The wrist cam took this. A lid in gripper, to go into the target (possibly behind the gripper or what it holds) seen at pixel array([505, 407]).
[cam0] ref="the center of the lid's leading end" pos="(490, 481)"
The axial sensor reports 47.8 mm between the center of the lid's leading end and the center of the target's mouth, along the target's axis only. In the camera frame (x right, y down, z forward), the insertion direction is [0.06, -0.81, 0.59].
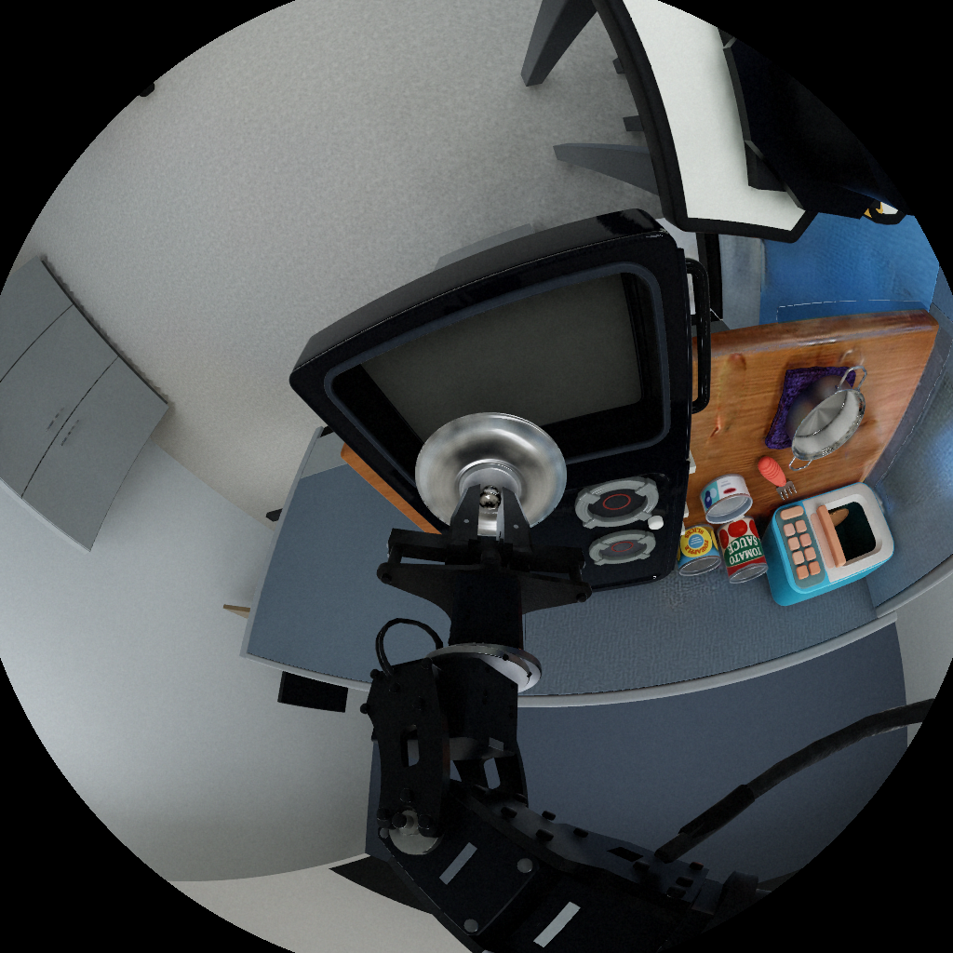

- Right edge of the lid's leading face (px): (565, 483)
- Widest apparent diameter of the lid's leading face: 151 px
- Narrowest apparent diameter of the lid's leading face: 123 px
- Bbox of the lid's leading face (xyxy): [415, 411, 566, 535]
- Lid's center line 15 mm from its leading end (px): (490, 496)
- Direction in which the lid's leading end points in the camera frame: [0.05, -0.58, 0.81]
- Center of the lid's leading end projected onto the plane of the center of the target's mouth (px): (493, 426)

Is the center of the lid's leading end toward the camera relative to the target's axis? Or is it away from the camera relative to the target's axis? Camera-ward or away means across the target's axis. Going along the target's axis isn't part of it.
Away

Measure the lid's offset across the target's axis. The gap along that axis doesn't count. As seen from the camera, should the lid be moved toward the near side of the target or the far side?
near

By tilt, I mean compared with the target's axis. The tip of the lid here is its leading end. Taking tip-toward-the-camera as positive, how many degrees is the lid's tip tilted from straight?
-18 degrees
